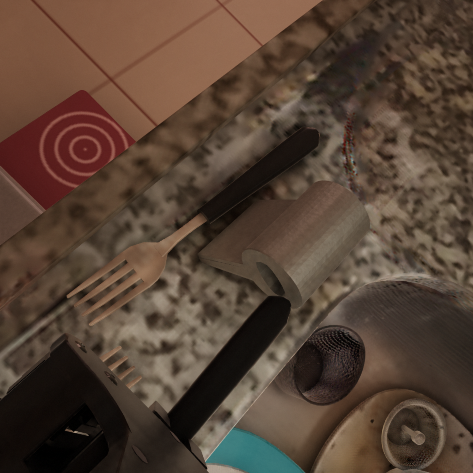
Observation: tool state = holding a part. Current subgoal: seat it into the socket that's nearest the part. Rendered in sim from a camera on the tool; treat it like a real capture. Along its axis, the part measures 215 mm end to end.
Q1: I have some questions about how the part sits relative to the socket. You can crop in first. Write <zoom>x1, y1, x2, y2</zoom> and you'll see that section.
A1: <zoom>170, 210, 380, 420</zoom>
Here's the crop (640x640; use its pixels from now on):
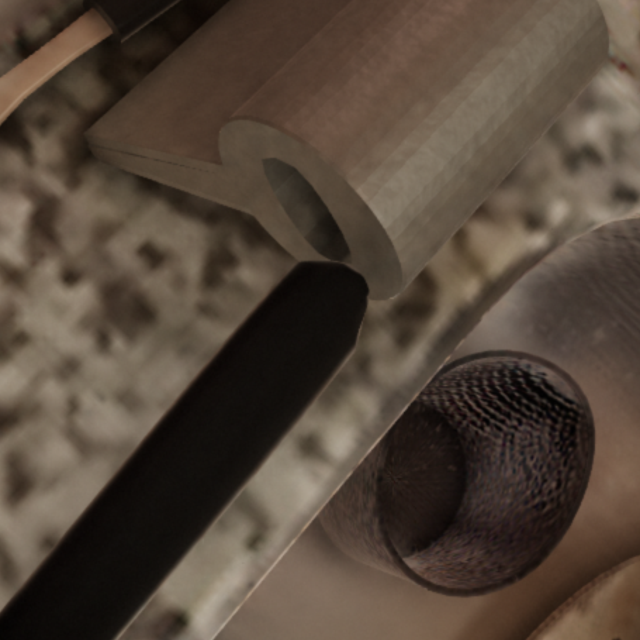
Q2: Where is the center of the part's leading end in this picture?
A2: (345, 282)
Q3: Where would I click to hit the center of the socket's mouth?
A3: (307, 211)
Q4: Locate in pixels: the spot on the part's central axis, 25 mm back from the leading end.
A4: (250, 396)
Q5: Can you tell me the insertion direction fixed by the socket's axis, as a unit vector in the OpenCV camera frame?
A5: [0.67, -0.63, 0.39]
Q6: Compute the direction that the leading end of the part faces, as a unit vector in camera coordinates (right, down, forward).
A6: [0.58, -0.53, 0.62]
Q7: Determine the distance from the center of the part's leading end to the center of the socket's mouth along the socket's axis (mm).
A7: 5.0
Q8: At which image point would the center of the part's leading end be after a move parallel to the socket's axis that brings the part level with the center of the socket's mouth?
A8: (366, 259)
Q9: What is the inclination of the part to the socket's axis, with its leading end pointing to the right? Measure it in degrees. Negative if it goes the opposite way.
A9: -2
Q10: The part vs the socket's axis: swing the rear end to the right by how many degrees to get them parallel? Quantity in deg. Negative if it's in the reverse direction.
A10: -2
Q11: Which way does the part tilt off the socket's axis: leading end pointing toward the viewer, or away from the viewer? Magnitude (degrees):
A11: 15 degrees away
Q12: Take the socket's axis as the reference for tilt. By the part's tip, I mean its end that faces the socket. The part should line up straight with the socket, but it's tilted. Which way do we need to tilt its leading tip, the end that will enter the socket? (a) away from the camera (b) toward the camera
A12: b
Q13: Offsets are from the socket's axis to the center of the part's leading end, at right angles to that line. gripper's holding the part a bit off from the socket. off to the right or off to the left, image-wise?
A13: to the right
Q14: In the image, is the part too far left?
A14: No
